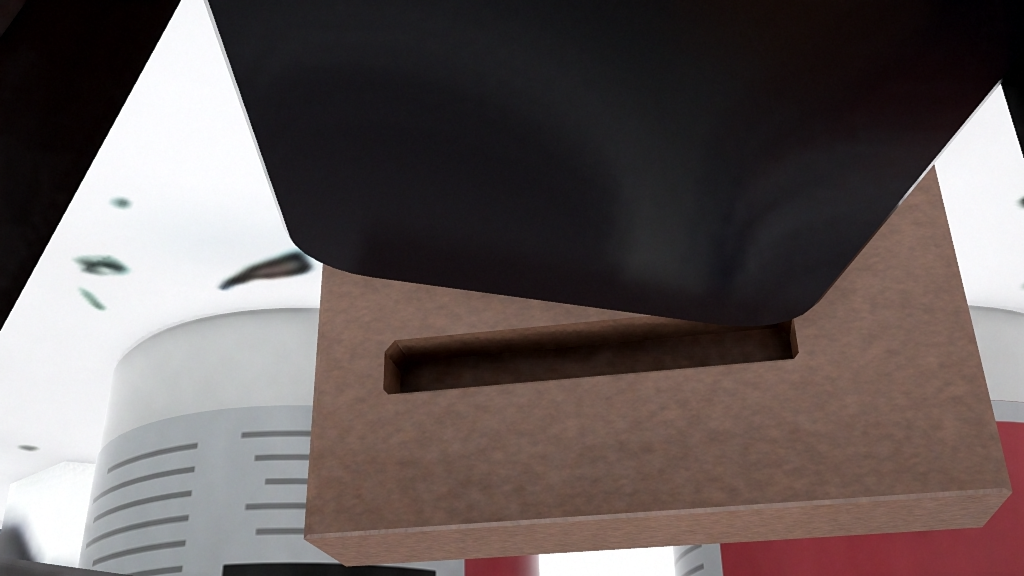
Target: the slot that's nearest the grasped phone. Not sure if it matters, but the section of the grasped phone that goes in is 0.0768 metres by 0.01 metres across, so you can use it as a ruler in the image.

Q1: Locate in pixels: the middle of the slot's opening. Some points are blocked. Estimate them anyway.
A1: [583, 349]
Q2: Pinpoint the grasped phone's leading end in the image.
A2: [545, 275]
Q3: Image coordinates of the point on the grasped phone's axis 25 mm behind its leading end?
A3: [560, 200]
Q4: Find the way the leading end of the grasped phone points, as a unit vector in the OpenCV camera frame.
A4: [-0.05, 0.39, 0.92]
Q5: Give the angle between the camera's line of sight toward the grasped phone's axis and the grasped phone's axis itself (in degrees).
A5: 23.9
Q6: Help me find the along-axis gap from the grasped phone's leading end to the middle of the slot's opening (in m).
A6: 0.039
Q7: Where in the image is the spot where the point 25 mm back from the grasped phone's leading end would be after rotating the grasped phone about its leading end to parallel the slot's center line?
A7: [516, 191]
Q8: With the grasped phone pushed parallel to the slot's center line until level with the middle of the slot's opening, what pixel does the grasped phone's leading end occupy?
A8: [578, 369]
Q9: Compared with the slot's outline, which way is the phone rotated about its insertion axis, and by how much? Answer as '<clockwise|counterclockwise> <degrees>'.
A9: clockwise 8.8
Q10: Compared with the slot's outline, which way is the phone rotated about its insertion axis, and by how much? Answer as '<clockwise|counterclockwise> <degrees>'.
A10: clockwise 8.8
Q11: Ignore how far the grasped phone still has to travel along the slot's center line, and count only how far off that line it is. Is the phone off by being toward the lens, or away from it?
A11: Toward the lens, 4 mm.
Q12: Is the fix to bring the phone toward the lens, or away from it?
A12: Away from the lens, 4 mm.
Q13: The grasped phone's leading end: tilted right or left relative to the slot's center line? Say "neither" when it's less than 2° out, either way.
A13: left
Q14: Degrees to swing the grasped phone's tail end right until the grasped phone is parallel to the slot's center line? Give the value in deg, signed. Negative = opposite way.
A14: -11.9
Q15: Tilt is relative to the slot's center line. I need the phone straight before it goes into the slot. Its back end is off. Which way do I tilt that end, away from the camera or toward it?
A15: Away from the camera.
